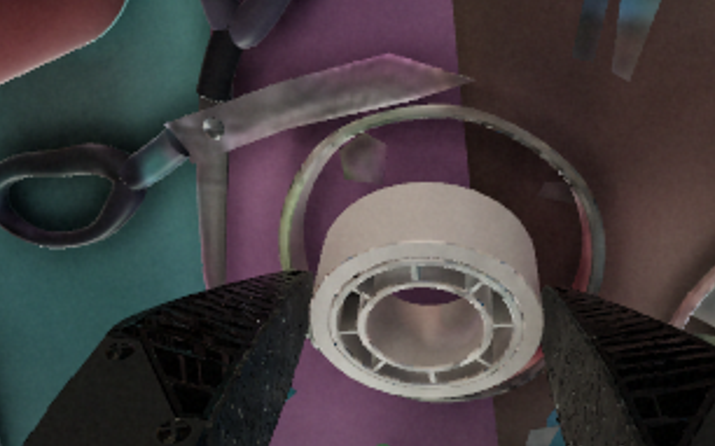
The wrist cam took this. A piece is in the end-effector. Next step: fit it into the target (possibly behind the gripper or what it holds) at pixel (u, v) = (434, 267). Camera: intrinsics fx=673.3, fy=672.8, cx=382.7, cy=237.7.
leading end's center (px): [427, 267]
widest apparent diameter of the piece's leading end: 214 px
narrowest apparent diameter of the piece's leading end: 155 px
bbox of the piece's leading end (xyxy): [322, 181, 535, 337]
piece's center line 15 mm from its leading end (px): [425, 312]
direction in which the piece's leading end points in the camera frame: [0.08, -0.65, 0.75]
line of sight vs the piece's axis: 43°
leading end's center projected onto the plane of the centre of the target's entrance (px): [432, 247]

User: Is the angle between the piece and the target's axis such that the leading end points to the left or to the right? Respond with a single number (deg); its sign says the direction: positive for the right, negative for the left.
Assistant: -8

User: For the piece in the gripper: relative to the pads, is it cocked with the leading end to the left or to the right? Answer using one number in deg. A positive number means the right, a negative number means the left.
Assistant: 0

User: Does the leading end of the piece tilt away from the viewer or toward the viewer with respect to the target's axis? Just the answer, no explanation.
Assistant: toward

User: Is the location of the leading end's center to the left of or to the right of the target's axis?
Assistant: left

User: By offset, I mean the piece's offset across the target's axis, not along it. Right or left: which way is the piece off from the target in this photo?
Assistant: It's off to the left.

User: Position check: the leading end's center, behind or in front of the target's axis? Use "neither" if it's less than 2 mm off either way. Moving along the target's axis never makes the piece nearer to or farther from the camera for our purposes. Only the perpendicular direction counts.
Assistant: in front

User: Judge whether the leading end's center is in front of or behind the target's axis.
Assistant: in front
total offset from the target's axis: 6 mm
